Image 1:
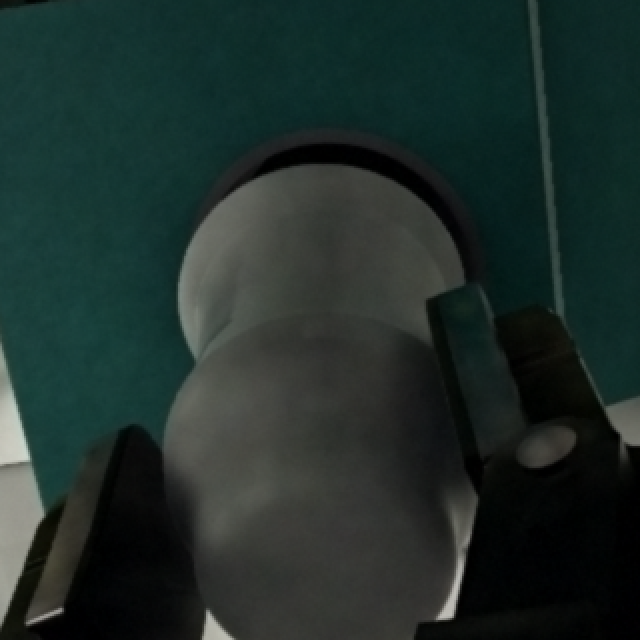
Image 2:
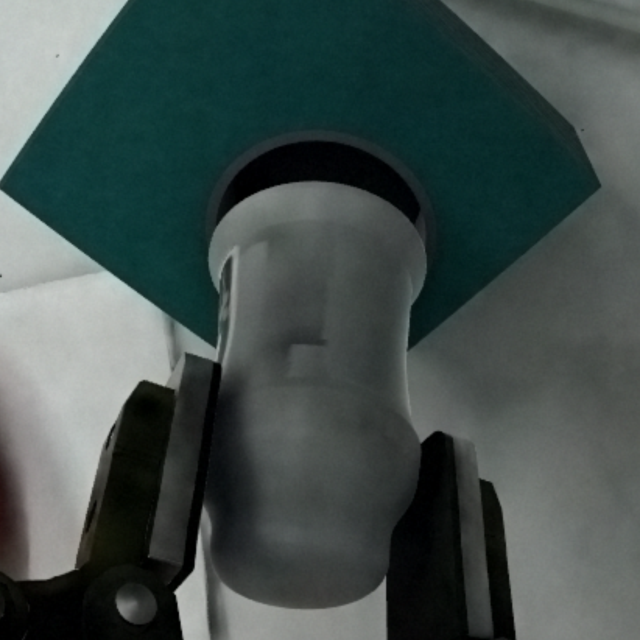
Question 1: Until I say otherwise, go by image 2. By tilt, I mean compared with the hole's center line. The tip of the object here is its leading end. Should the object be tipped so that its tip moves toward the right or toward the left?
Its tip should move toward the right.
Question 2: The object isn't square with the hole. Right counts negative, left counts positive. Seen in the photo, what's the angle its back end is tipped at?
-4.1°
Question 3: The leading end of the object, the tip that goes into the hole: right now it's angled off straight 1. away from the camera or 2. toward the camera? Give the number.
2
